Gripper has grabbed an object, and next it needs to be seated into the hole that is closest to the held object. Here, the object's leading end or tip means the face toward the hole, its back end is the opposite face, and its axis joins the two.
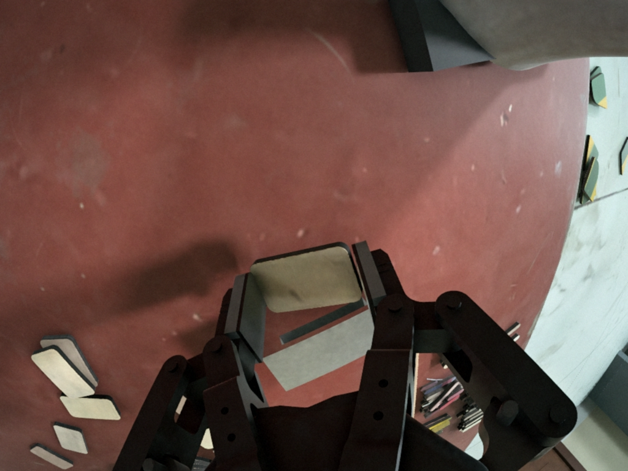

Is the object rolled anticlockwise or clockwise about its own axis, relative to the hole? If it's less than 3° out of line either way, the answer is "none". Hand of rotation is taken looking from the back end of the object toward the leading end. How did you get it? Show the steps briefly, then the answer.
Across its leading end, its midline runs from (274, 310) to (362, 297)
Matched to the hole, that would run from (271, 324) to (358, 284)
So it's rolled about 29° clockwise
Answer: clockwise
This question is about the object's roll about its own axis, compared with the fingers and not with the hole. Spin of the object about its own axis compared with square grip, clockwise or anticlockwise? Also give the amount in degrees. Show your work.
Across its leading end, its midline runs from (274, 310) to (362, 297)
Square in the fingers, that would run from (271, 317) to (362, 290)
So it's rolled about 15° clockwise
Answer: 15° clockwise
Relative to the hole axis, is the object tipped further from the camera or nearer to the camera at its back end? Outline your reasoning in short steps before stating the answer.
Leading end at (315, 304)
20 mm back along its center line: (300, 269)
If it were straight, that would be at (302, 273)
The difference has a component of 4.1 px further from the camera
At about 1.29 px/mm, that's 4.1 / 1.29 = 3.2 mm
Its back end leans asin(3.2 / 20) = 9° that way, so its leading end points nearer to the camera
Answer: further
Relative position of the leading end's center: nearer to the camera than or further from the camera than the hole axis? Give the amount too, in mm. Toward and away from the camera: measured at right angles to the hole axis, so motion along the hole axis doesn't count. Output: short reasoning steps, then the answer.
Leading end at (315, 304), hole at (323, 321)
Gap along the axis ≈ 19.0 mm
Pushed straight in, it lands at (327, 330)
Its miss has a component of 9.8 px nearer to the camera
Scale that way ≈ 1.35 px/mm
Offset = 9.8 / 1.35 = 7.3 mm
Answer: 7.3 mm nearer
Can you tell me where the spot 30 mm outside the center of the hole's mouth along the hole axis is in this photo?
(305, 279)
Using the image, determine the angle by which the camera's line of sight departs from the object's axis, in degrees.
58
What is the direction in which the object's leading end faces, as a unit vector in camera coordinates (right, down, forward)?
[0.34, 0.88, 0.35]
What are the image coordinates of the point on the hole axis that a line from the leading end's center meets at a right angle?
(312, 295)
